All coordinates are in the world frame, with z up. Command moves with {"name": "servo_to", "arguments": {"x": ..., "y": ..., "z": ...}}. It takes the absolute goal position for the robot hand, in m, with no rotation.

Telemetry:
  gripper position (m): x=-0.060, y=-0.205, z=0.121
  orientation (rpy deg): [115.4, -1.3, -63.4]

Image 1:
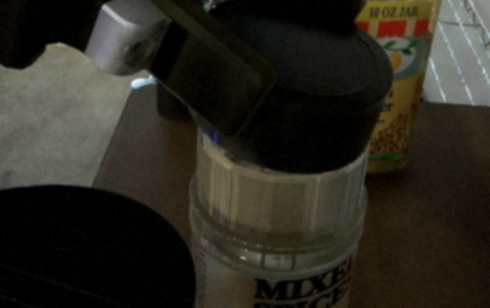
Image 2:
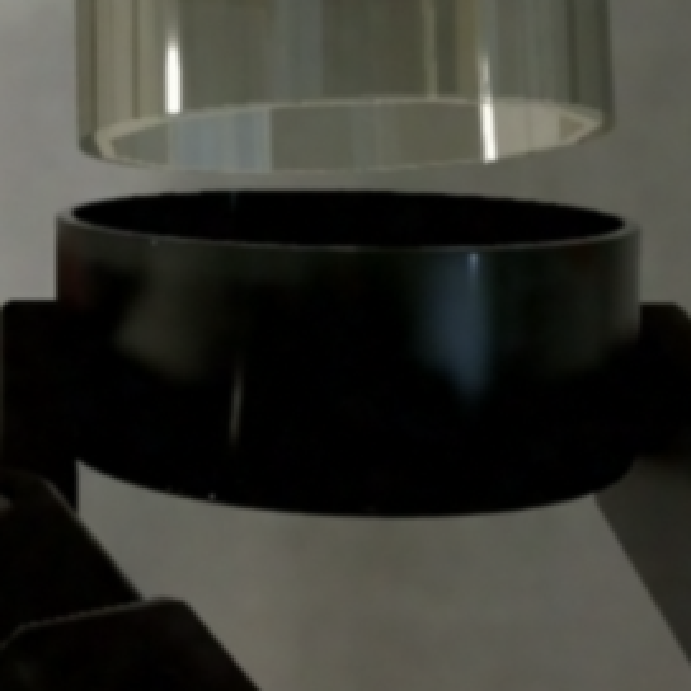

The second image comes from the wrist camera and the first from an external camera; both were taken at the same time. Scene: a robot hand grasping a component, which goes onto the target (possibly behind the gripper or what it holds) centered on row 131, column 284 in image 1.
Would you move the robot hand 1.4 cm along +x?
{"name": "servo_to", "arguments": {"x": -0.046, "y": -0.205, "z": 0.121}}
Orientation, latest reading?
[115.4, -1.3, -63.4]
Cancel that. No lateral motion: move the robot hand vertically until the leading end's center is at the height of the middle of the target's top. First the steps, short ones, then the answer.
Now at x=-0.060, y=-0.205, z=0.121
Move by x=0.000, y=0.000, z=-0.007
x: -0.060 + 0.000 = -0.060
y: -0.205 + 0.000 = -0.205
z: 0.121 - 0.007 = 0.114
=> {"name": "servo_to", "arguments": {"x": -0.060, "y": -0.205, "z": 0.114}}
